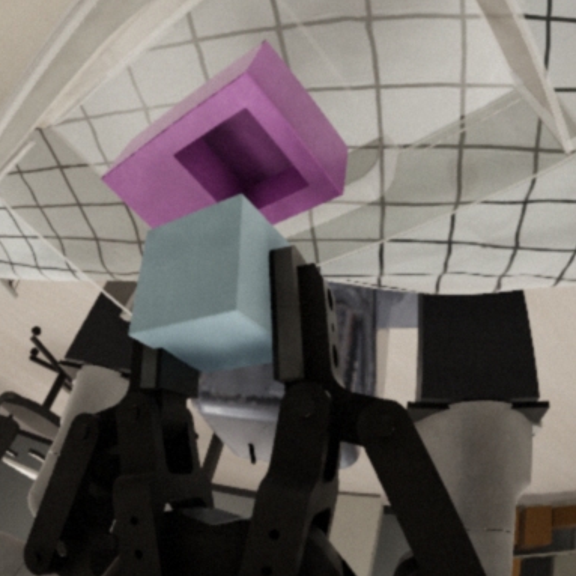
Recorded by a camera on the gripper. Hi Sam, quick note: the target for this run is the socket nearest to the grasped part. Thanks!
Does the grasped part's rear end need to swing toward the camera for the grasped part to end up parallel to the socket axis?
yes

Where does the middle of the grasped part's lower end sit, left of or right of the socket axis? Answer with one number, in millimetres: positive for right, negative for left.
4.9

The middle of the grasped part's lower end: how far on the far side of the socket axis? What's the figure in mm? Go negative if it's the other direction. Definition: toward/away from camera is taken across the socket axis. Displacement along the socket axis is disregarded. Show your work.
Leading end at (225, 242), socket at (239, 169)
Gap along the axis ≈ 32.8 mm
Pushed straight in, it lands at (249, 180)
Its miss has a component of 6.4 px away from the camera
Scale that way ≈ 2.14 px/mm
Offset = 6.4 / 2.14 = 3.0 mm
Answer: 3.0

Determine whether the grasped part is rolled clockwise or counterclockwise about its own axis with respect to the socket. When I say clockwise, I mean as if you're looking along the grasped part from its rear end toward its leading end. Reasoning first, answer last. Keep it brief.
Across its leading end, its midline runs from (181, 257) to (273, 225)
Matched to the socket, that would run from (187, 260) to (268, 221)
So it's rolled about 9° clockwise
Answer: clockwise

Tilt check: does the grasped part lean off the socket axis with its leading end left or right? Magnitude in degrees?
left, 15 degrees

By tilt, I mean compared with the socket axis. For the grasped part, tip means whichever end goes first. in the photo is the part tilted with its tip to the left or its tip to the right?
left

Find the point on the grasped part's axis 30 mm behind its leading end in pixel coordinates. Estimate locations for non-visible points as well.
(218, 331)

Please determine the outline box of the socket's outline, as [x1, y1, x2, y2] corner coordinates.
[172, 106, 310, 220]

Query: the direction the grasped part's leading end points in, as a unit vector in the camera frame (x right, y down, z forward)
[0.07, -0.82, 0.57]
